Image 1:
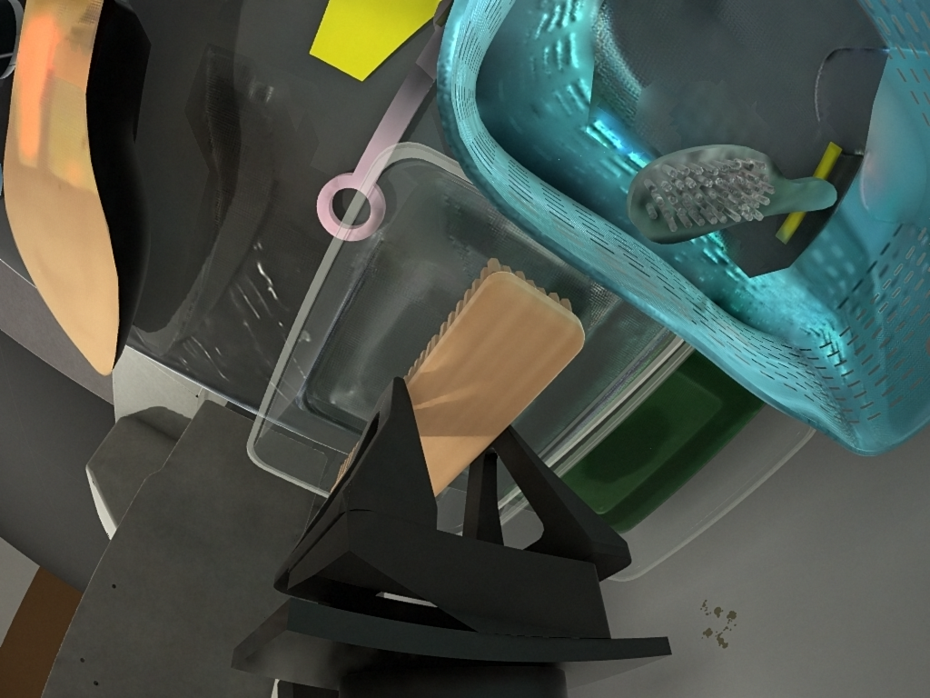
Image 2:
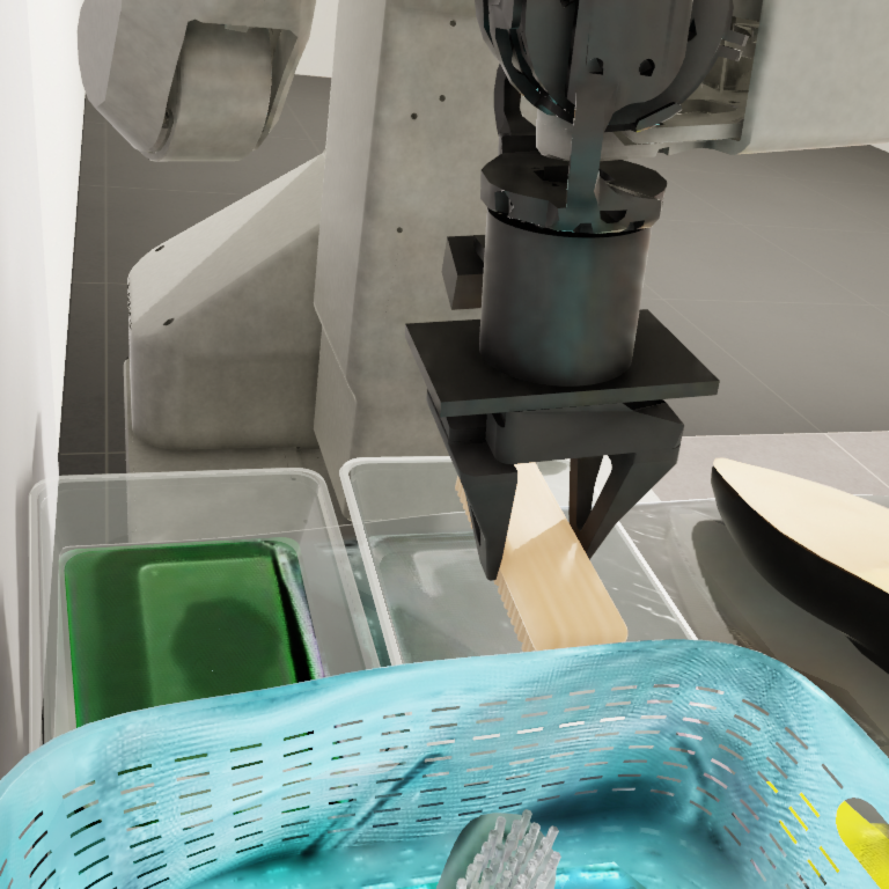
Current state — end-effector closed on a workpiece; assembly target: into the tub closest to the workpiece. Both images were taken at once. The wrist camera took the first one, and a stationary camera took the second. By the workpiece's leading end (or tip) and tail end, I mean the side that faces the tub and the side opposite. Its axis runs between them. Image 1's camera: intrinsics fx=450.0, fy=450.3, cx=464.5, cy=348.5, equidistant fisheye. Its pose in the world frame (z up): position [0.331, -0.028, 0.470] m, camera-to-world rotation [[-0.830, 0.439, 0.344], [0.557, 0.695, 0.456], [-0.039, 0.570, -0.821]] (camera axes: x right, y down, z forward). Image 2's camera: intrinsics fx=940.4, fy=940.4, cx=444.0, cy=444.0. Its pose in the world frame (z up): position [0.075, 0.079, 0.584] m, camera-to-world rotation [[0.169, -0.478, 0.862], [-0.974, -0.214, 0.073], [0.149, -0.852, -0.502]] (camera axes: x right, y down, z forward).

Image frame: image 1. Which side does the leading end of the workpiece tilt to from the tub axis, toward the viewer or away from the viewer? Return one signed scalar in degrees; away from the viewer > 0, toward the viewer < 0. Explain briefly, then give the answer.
Leading end at (436, 399)
20 mm back along its center line: (430, 433)
If it were straight, that would be at (431, 434)
The difference has a component of 0.7 px toward the viewer
At about 1.85 px/mm, that's 0.7 / 1.85 = 0.4 mm
Its tail end leans asin(0.4 / 20) = 1° that way, so its leading end points away from the viewer
=> +1
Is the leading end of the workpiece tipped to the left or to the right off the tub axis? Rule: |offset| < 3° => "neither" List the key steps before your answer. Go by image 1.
Leading end at (436, 399)
20 mm back along its center line: (430, 433)
If it were straight, that would be at (431, 434)
The difference has a component of 0.7 px to the left
At about 2.69 px/mm, that's 0.7 / 2.69 = 0.3 mm
Its tail end leans asin(0.3 / 20) = 1° that way, so its leading end points to the right
=> neither
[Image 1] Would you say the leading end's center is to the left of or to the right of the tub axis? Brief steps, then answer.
Leading end at (436, 399), tub at (432, 407)
Gap along the axis ≈ 2.6 mm
Pushed straight in, it lands at (436, 395)
Its miss has a component of 2.3 px to the right
Scale that way ≈ 2.41 px/mm
Offset = 2.3 / 2.41 = 1.0 mm
=> right
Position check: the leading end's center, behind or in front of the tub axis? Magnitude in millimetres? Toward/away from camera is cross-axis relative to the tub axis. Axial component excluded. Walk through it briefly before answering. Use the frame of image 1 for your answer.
Image 1: leading end at (436, 399), tub at (432, 407)
Image 2: leading end at (524, 572), tub at (514, 567)
Let g be the gap along the axis, d the offset away from image 1's camera, and s the offset to the right in image 1
s ≈ 1.0 mm
In image 1 it looks -3.4 mm out along the axis: 0.68 g + 0.74 d = -3.4
In image 2 it looks 4.8 mm across the axis (right is positive): -0.76 d - 0.65 s = 4.8
Solving: g = 2.8 mm, d = -7.2 mm
=> 7.2 mm in front
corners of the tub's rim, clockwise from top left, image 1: (403, 127), (693, 325), (450, 544), (246, 457)
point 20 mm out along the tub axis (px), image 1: (427, 441)
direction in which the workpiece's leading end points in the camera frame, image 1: [0.05, -0.55, 0.83]
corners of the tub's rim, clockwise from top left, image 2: (342, 458), (573, 457), (740, 710), (422, 739)
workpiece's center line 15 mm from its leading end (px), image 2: (532, 545)
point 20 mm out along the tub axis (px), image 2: (523, 531)
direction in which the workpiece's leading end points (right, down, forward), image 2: [-0.17, 0.85, 0.51]
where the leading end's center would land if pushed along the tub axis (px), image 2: (523, 576)
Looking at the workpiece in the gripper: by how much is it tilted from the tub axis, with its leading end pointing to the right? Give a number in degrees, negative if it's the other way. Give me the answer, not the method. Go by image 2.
-1
